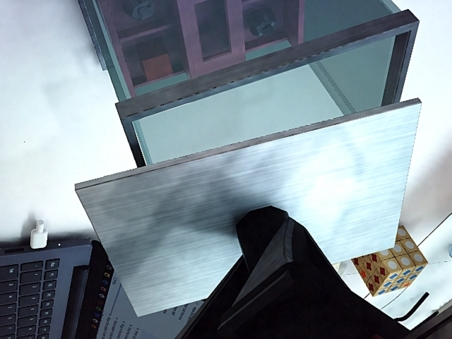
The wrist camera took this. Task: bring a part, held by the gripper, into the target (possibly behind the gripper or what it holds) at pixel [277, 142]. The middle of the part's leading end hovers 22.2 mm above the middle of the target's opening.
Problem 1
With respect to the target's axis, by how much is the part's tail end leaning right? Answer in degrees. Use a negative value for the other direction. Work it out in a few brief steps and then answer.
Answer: Leading end at (253, 201)
20 mm back along its center line: (268, 241)
If it were straight, that would be at (274, 243)
The difference has a component of 4.3 px left
At about 2.71 px/mm, that's 4.3 / 2.71 = 1.6 mm
Its tail end leans asin(1.6 / 20) = 5° that way, so its leading end points right
Final answer: -5
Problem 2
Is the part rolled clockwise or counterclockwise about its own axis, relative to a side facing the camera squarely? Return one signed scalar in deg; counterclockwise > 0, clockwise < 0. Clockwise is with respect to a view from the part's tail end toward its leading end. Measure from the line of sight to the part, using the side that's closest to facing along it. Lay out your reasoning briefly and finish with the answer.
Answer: Across its leading end, its midline runs from (127, 234) to (376, 169)
Square to the camera, that would run from (132, 244) to (376, 157)
So it's rolled about 8° clockwise
Final answer: -8
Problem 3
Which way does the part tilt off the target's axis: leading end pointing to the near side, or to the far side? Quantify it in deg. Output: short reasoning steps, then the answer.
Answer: Leading end at (253, 201)
20 mm back along its center line: (268, 241)
If it were straight, that would be at (274, 243)
The difference has a component of 3.4 px to the near side
At about 1.24 px/mm, that's 3.4 / 1.24 = 2.7 mm
Its tail end leans asin(2.7 / 20) = 8° that way, so its leading end points to the far side
Final answer: 8 degrees to the far side
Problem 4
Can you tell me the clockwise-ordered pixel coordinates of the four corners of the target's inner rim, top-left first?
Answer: (133, 121), (410, 32), (379, 156), (168, 232)
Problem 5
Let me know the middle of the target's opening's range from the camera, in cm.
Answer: 22.9 cm
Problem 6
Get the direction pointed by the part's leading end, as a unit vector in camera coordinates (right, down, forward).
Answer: [-0.23, -0.70, 0.68]
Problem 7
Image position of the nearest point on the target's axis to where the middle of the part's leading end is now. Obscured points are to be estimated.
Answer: (300, 182)
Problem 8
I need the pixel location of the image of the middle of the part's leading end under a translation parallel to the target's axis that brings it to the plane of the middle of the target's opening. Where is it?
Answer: (233, 160)
